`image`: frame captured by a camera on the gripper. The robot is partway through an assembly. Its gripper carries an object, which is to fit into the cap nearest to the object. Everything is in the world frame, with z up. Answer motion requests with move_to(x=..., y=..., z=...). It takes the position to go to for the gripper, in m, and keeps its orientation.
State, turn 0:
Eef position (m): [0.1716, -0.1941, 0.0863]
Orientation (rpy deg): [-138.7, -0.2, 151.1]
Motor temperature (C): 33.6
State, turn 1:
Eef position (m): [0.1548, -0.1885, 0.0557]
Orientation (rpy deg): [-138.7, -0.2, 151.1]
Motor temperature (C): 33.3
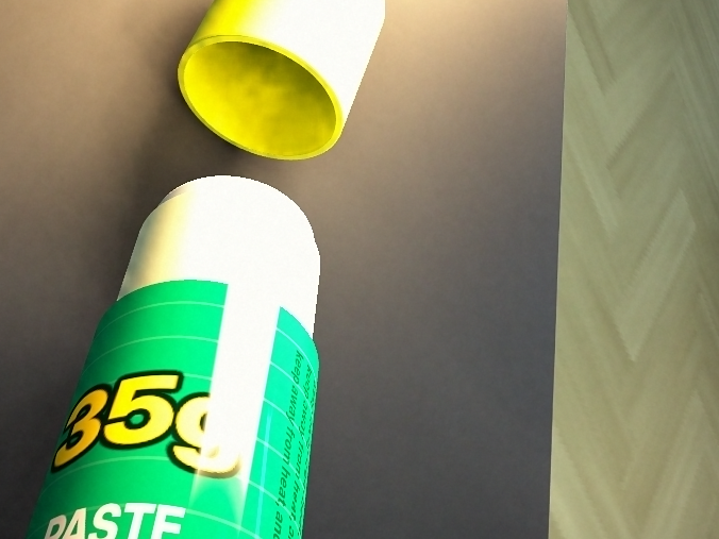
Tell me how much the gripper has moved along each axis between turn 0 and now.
[-0.0168, 0.0056, -0.0306]
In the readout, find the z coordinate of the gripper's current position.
0.0557
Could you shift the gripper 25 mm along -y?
move_to(x=0.1548, y=-0.2135, z=0.0557)
